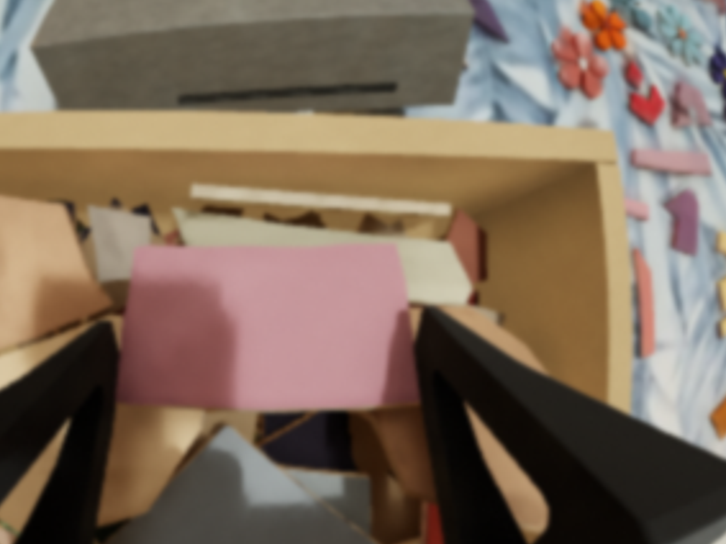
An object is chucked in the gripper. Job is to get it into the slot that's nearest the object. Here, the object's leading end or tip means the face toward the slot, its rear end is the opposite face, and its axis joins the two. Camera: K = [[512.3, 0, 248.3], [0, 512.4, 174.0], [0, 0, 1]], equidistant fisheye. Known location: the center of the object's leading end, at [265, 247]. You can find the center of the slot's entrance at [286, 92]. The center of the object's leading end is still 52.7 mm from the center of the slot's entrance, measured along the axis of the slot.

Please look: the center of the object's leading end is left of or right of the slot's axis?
left
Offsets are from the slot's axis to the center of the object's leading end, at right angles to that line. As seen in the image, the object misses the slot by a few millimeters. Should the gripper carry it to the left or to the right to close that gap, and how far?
To the right, 7.3 mm
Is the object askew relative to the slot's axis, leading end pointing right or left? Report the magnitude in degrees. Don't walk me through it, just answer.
0°
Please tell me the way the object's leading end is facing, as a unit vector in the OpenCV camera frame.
[0.01, -0.79, 0.61]
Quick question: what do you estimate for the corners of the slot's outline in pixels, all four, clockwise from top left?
[175, 96], [397, 82], [395, 92], [178, 105]
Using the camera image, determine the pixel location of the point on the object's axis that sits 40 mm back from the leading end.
[266, 400]
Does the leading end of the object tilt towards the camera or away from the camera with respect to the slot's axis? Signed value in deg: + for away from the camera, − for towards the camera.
-1
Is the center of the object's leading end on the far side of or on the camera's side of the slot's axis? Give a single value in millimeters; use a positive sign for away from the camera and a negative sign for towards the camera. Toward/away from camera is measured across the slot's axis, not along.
+5.2
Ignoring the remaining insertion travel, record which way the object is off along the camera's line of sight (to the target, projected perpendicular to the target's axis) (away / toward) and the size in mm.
Away, 5.2 mm
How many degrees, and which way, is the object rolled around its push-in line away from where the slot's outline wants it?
4° clockwise.
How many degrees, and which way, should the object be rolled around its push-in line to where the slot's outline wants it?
4° counterclockwise.
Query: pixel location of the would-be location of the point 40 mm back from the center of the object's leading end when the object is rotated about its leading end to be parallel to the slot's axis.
[265, 400]
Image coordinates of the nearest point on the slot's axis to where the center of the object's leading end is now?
[294, 236]
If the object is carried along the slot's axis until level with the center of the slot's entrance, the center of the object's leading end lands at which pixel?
[264, 105]
